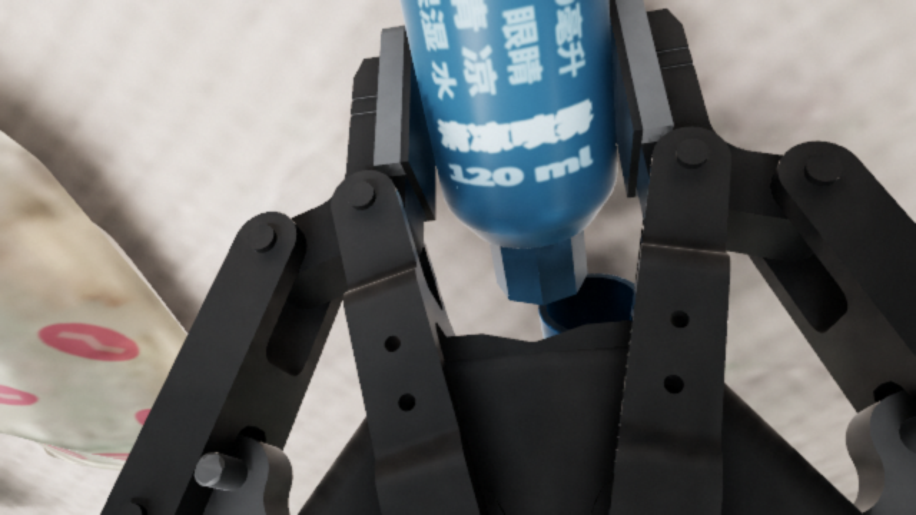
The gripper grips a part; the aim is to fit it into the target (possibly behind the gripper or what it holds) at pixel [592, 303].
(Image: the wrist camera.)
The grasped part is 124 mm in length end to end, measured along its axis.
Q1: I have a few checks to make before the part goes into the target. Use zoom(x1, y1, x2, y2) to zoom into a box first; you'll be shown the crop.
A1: zoom(250, 0, 760, 510)
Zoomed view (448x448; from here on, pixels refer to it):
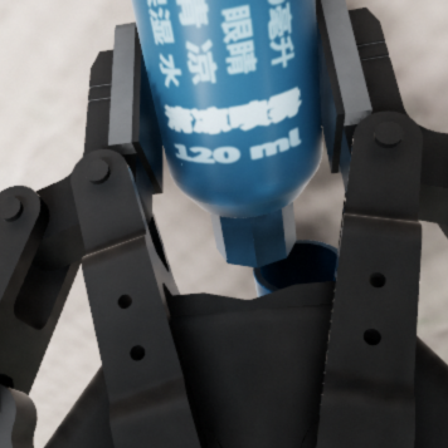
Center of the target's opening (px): (300,266)
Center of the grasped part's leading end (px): (256,244)
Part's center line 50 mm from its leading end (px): (232,70)
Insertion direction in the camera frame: [0.16, 0.84, 0.52]
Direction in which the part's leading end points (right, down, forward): [0.18, 0.83, 0.52]
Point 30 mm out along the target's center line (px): (295,176)
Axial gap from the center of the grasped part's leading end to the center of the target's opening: 11.0 mm
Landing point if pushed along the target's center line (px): (259,275)
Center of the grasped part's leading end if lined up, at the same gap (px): (299,235)
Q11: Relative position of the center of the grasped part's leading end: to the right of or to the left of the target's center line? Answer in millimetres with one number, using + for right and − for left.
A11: -12.2
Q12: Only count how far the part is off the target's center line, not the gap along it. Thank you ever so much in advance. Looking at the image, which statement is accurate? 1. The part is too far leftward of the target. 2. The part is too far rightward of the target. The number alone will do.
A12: 1
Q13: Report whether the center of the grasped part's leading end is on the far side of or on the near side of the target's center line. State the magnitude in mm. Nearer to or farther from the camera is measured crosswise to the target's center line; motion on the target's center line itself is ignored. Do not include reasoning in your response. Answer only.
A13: Near side, 3.0 mm
